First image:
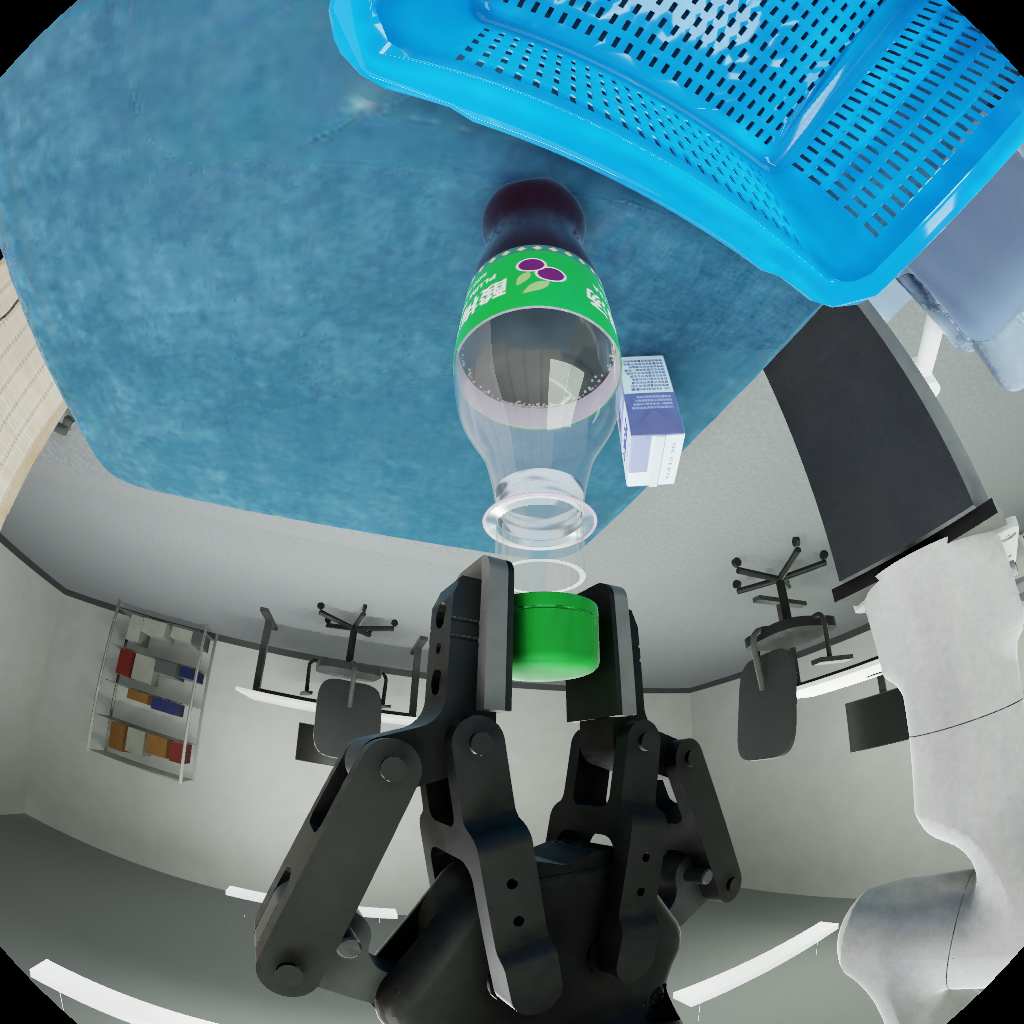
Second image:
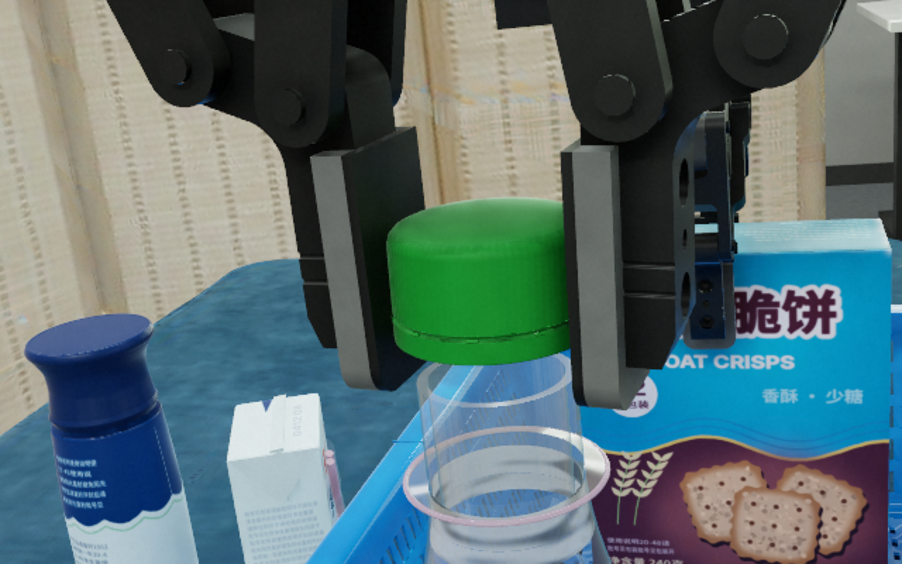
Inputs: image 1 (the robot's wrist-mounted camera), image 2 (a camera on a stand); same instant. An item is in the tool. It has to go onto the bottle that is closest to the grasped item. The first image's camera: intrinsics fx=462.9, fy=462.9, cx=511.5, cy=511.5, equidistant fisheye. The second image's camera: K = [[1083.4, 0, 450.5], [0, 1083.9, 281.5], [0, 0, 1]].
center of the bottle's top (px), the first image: [539, 578]
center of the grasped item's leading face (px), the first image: [541, 611]
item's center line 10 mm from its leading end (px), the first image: [541, 646]
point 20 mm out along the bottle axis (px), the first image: [539, 649]
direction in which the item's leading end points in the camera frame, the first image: [0.01, -0.86, 0.51]
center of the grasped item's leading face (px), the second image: [495, 328]
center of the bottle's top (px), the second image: [495, 374]
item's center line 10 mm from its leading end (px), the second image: [490, 264]
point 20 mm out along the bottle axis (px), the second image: [482, 251]
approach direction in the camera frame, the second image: [0.11, 0.95, 0.29]
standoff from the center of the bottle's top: 8.5 mm
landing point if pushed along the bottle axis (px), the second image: [501, 380]
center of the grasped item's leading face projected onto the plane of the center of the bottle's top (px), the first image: [541, 582]
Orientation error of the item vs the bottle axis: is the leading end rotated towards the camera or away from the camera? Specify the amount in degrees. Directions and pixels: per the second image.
0 degrees
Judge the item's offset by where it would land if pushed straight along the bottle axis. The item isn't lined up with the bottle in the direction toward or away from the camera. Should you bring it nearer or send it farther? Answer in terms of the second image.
Farther
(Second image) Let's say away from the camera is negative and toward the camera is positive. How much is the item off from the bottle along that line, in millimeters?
+2.7 mm
